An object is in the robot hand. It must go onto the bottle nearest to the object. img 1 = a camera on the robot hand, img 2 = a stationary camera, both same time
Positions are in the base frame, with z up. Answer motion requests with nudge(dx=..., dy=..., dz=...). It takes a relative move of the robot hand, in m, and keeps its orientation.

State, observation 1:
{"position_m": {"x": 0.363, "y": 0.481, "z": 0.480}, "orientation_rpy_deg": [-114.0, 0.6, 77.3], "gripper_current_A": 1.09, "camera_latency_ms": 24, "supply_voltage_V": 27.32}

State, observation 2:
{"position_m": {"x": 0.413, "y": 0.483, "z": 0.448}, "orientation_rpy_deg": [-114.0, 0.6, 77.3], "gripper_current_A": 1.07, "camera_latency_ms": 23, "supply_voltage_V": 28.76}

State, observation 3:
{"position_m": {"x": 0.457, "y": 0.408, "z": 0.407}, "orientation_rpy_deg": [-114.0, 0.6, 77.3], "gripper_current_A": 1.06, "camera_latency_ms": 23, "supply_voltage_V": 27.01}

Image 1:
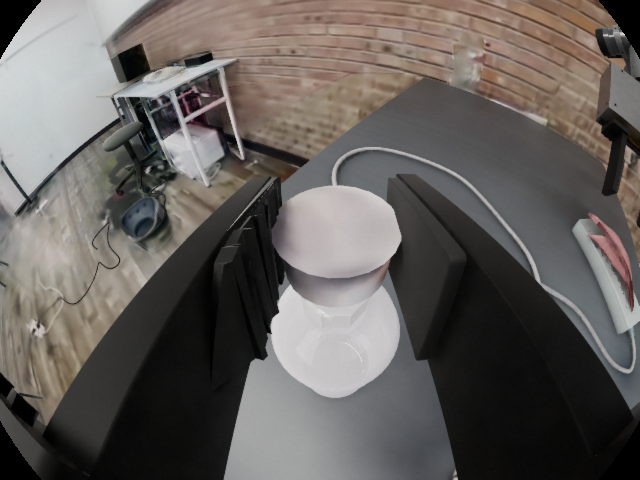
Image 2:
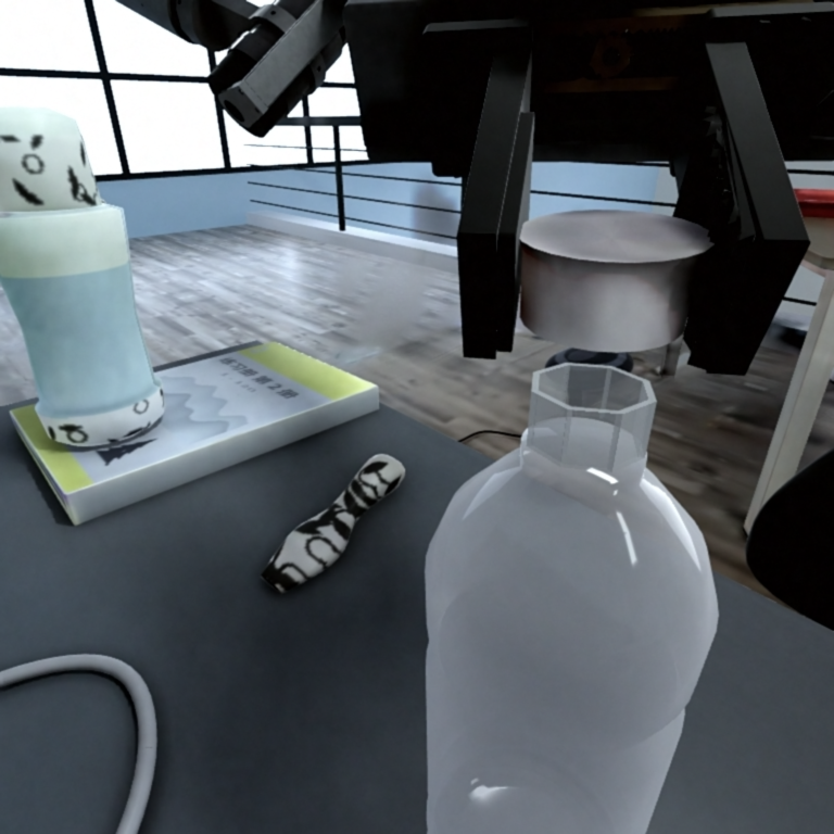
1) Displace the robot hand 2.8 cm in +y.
nudge(dx=0.000, dy=0.028, dz=0.000)
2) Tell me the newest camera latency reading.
23 ms
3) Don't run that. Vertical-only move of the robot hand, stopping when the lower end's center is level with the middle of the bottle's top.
nudge(dx=0.000, dy=0.000, dz=-0.015)
